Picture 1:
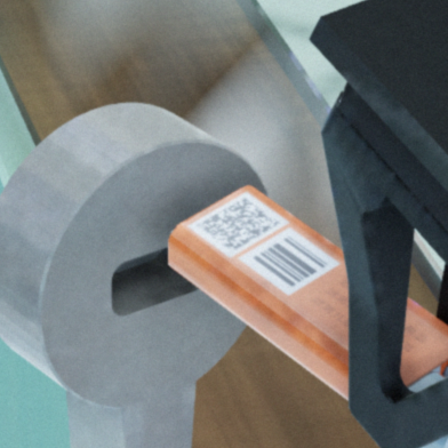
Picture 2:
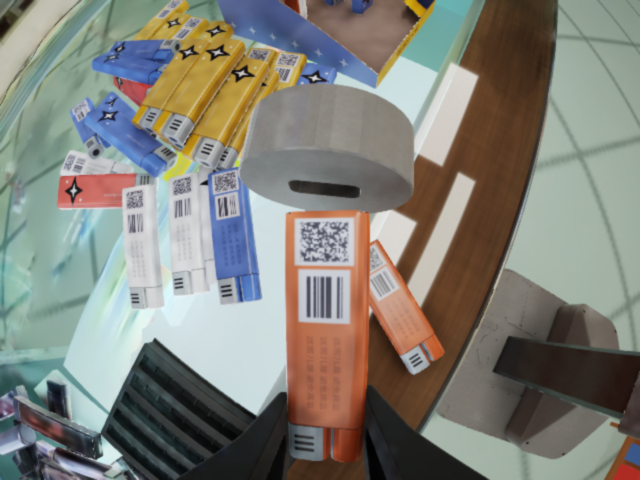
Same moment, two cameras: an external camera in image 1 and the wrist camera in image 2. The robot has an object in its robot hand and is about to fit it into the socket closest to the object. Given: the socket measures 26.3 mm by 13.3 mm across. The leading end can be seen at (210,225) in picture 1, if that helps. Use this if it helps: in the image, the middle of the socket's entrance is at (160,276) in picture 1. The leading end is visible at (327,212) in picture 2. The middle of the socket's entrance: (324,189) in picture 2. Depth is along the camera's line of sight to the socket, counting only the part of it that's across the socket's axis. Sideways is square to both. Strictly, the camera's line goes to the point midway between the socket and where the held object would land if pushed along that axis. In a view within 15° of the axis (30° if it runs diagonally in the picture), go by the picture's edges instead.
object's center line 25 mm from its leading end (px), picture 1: (290,284)
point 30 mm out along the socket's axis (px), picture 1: (244,331)
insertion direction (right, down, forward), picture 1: [-0.61, -0.33, 0.72]
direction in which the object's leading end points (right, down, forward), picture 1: [-0.68, -0.46, 0.58]
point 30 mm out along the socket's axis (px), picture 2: (314,271)
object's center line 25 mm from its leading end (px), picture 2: (327,296)
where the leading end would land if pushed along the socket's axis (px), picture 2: (332,171)
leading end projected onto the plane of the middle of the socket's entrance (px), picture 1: (172,201)
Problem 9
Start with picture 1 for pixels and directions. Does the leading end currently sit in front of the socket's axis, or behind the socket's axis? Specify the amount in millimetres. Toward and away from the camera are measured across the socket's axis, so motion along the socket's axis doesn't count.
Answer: 9.6 mm in front
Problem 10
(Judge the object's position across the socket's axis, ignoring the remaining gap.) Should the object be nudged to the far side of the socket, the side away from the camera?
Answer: Yes
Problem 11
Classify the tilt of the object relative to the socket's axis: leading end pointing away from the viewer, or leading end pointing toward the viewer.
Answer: toward
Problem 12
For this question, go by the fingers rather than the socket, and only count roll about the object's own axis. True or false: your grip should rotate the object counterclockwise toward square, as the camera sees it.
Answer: False
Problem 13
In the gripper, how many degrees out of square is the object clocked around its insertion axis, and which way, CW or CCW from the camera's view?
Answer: 10° CCW
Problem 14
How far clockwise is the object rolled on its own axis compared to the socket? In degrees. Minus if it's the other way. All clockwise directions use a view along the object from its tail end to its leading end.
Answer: -8
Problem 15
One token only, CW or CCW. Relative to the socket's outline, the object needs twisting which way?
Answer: CW
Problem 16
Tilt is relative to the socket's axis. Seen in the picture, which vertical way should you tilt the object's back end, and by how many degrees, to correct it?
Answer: Up, 3°
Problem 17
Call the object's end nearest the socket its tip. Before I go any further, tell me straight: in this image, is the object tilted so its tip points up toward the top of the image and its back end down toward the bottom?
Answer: Yes
